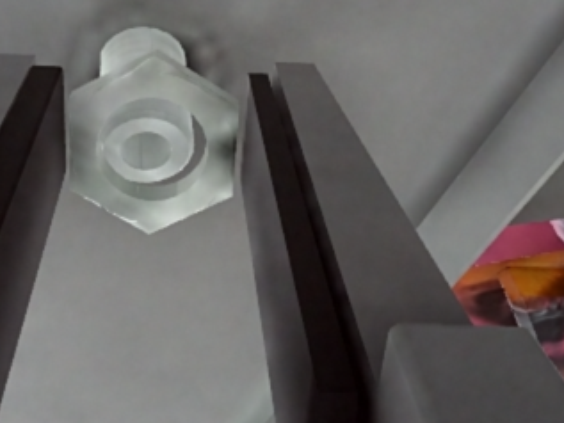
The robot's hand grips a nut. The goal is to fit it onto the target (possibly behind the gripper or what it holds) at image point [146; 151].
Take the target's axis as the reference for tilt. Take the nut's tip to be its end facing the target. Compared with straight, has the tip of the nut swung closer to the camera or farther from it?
farther
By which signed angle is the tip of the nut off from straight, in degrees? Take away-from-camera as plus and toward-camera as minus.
+19°
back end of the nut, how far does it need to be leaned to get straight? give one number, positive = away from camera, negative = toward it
+19°
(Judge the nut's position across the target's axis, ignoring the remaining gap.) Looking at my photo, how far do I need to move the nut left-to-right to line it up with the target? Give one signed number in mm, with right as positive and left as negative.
-0.8 mm
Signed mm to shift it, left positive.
0.8 mm
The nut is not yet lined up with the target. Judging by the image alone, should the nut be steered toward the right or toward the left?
Toward the left
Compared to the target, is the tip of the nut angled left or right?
Right.
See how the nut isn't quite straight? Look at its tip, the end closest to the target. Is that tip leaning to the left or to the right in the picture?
Right
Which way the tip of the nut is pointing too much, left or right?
It points too much to the right.
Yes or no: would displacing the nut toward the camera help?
No
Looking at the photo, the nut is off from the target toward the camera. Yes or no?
Yes
